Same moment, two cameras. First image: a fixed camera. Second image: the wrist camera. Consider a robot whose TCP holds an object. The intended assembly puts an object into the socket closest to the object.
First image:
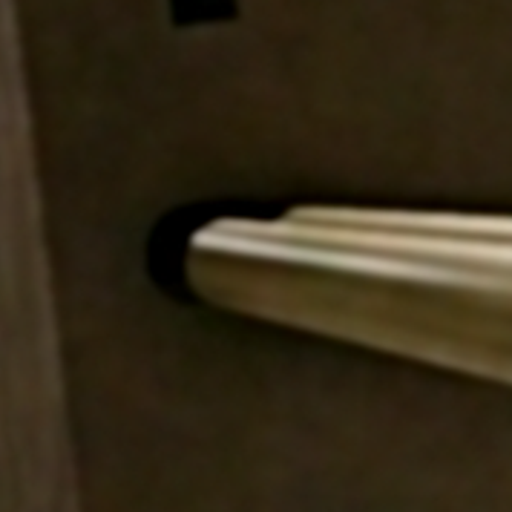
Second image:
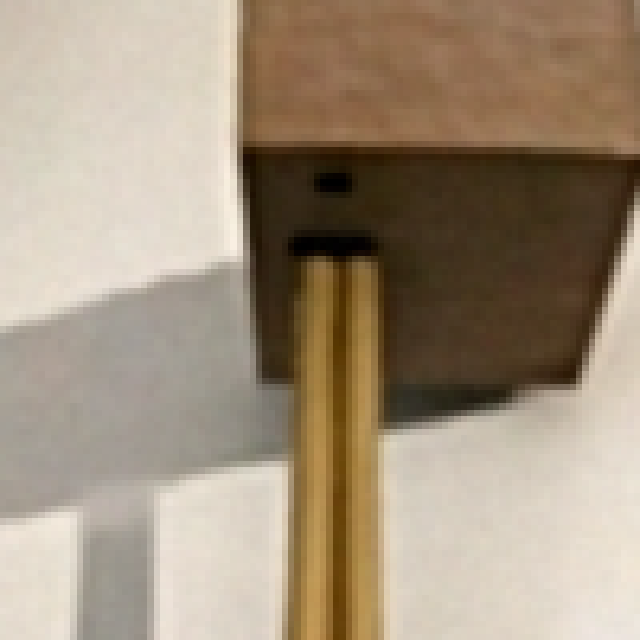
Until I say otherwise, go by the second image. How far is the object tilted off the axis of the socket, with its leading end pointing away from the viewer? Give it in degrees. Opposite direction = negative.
-1
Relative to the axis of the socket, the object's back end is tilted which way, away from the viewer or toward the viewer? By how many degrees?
1° away
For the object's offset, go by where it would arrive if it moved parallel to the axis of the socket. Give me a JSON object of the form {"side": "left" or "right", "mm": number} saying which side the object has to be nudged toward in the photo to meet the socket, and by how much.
{"side": "left", "mm": 1}
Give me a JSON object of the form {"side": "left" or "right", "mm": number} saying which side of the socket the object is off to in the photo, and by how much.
{"side": "right", "mm": 1}
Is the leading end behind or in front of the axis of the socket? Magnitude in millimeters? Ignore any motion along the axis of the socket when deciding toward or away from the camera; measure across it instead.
1 mm behind
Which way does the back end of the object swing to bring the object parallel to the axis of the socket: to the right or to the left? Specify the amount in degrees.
0°
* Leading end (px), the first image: [261, 256]
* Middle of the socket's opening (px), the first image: [235, 248]
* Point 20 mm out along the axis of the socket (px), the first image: [359, 257]
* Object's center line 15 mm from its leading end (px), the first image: [354, 270]
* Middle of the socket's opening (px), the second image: [332, 246]
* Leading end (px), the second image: [337, 264]
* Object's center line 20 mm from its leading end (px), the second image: [336, 397]
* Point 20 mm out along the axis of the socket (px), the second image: [332, 377]
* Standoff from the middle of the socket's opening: 3 mm
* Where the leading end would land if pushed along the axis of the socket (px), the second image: [337, 248]
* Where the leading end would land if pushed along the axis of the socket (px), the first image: [247, 255]
